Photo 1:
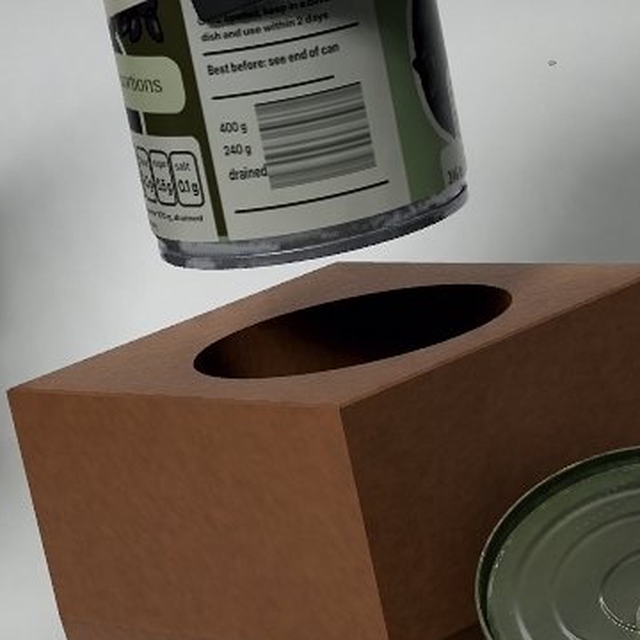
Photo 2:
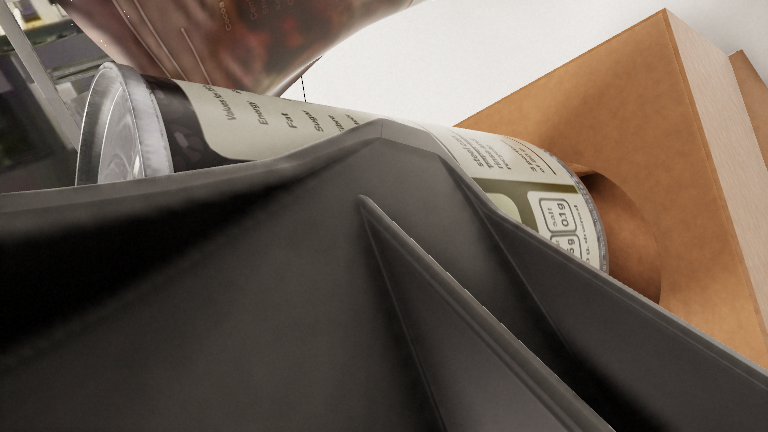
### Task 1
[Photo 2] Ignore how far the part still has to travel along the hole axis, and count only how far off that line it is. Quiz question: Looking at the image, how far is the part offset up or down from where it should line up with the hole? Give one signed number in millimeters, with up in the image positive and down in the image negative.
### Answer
+5.4 mm

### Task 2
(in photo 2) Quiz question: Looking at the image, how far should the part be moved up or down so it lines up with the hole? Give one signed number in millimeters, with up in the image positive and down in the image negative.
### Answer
-5.4 mm

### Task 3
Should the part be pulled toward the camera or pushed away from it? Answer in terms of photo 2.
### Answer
pulled

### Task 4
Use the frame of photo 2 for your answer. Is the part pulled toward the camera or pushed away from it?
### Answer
pushed

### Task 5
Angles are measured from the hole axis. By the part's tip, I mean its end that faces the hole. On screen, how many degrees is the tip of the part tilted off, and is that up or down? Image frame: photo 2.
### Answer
2°, up

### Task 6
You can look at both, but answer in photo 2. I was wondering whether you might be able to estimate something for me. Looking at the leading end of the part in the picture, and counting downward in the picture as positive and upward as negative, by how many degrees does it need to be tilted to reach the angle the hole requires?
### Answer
+2°
